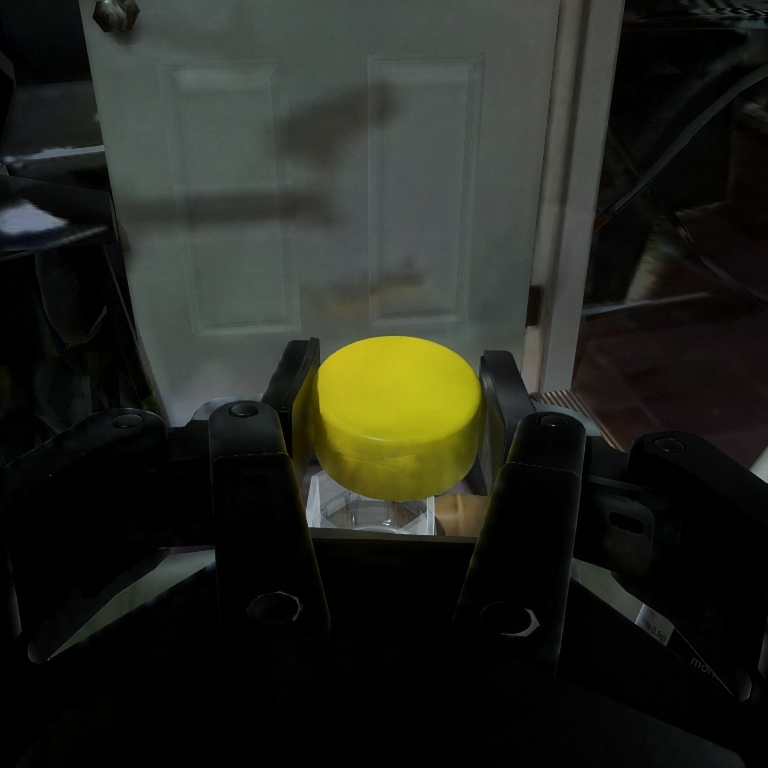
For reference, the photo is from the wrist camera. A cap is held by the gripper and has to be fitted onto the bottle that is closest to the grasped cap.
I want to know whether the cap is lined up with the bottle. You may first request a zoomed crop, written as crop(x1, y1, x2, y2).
crop(260, 330, 590, 660)
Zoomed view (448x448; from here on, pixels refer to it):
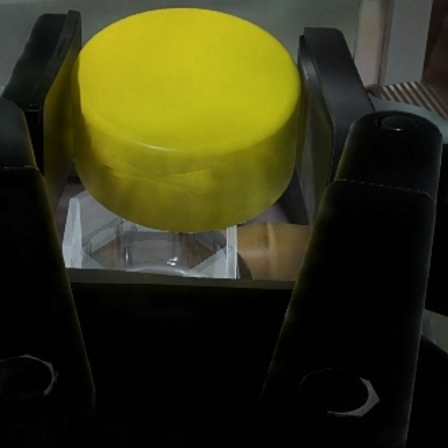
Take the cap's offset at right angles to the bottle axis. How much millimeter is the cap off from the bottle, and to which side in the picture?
5.2 mm to the right
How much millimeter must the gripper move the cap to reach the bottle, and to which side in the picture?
5.2 mm to the left
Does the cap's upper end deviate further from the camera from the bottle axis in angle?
no
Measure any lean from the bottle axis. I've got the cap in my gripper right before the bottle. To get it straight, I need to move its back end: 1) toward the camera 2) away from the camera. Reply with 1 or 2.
2
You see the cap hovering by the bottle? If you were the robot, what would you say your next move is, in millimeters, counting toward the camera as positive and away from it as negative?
+3.2 mm
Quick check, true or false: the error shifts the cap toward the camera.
False
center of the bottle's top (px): (151, 221)
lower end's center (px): (184, 153)
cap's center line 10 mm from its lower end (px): (185, 104)
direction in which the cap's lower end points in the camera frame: [-0.01, 0.78, 0.63]
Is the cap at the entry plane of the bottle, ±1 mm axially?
no
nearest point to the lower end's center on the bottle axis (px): (150, 165)
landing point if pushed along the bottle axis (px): (183, 208)
